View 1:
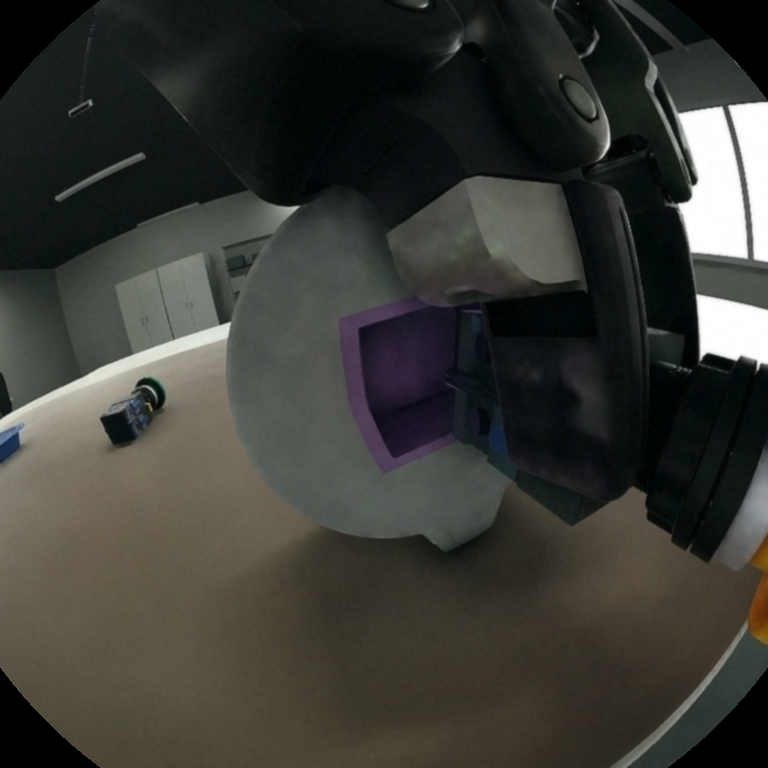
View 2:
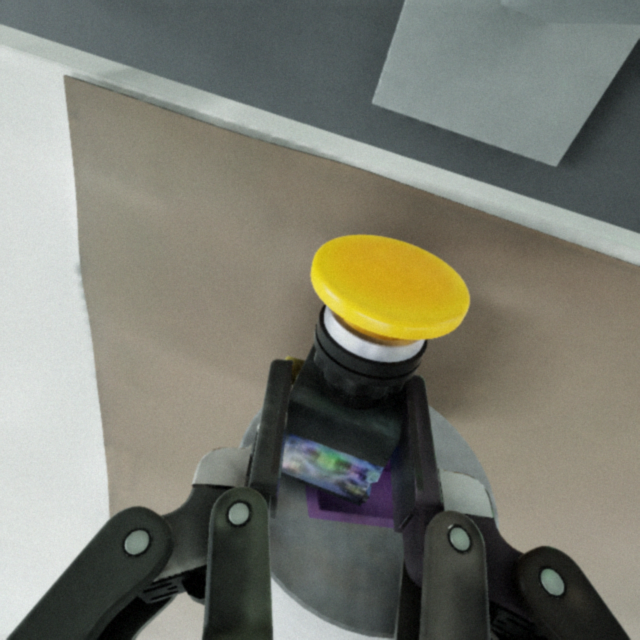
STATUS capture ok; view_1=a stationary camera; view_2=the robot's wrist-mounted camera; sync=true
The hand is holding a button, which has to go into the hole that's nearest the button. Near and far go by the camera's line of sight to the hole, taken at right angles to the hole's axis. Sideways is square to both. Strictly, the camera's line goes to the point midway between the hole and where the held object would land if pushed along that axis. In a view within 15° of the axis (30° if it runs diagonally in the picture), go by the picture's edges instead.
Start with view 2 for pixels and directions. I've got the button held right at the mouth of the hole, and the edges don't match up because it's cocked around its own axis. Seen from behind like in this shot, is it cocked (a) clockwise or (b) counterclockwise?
a
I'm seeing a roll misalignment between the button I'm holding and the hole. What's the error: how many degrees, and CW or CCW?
15° CW
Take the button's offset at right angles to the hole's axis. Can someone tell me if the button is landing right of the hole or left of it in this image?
It's landing left of it.
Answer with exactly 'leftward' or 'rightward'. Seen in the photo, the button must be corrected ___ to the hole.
rightward
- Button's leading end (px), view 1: [502, 368]
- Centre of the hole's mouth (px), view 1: [447, 372]
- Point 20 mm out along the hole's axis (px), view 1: [506, 399]
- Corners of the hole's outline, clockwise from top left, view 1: [347, 331], [503, 286], [515, 401], [384, 462]
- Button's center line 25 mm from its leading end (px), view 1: [584, 398]
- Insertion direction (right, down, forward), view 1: [-0.36, -0.27, 0.89]
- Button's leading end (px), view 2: [328, 454]
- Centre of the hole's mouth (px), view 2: [369, 472]
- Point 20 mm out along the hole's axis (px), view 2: [385, 439]
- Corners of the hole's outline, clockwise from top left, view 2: [316, 427], [415, 442], [430, 523], [312, 508]
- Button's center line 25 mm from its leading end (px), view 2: [343, 410]
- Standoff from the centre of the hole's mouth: 1 mm
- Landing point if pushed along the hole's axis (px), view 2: [327, 456]
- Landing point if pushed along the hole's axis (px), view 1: [499, 367]
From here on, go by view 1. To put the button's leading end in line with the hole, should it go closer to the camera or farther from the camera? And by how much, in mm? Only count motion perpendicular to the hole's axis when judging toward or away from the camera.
14 mm closer
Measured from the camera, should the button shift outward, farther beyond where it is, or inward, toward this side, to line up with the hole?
Inward
